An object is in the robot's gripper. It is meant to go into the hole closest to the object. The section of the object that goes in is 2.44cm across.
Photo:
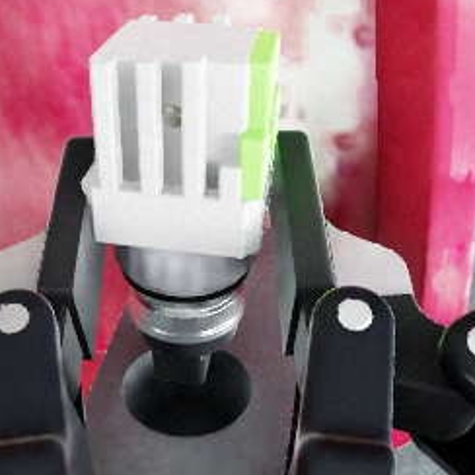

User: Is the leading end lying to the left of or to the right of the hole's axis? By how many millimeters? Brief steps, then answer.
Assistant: Leading end at x=187, y=350, hole at x=186, y=386
Gap along the axis ≈ 2.3 mm
Pushed straight in, it lands at x=187, y=357
Its miss has a component of 2.1 px right
Scale that way ≈ 4.52 px/mm
Offset = 2.1 / 4.52 = 0.5 mm
Answer: Right, 0.5 mm

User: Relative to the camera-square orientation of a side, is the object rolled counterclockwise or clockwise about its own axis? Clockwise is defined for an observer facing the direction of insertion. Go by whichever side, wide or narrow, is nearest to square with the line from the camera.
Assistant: Clockwise

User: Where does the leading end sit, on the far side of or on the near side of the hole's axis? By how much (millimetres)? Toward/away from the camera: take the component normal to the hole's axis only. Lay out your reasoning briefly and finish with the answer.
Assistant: Leading end at x=187, y=350, hole at x=186, y=386
Gap along the axis ≈ 2.3 mm
Pushed straight in, it lands at x=187, y=357
Its miss has a component of 28.6 px to the far side
Scale that way ≈ 3.21 px/mm
Offset = 28.6 / 3.21 = 8.9 mm
Answer: Far side, 8.9 mm
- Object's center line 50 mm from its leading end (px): x=184, y=151
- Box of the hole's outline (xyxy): [121, 342, 251, 436]
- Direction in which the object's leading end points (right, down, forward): [-0.03, 0.87, 0.50]
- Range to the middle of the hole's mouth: 14.1 cm
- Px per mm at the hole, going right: 4.6
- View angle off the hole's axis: 43°
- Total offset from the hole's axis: 8.9 mm
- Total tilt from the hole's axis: 1°
